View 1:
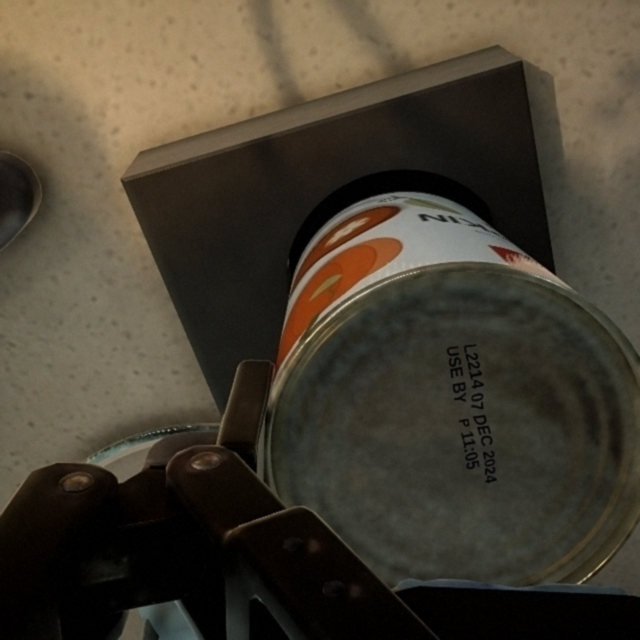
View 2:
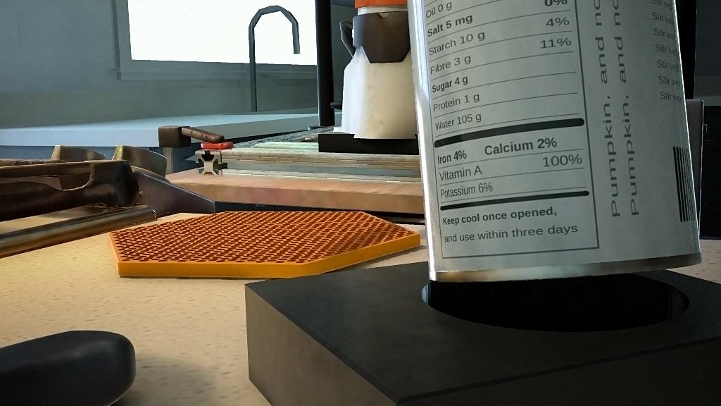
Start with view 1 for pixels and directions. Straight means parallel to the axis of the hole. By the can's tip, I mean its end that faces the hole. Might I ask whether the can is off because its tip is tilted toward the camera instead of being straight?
No

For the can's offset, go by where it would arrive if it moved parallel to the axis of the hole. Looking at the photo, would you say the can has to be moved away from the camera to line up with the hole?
No

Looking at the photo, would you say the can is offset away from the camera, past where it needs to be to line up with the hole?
Yes

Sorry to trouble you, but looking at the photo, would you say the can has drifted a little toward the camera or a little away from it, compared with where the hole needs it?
away
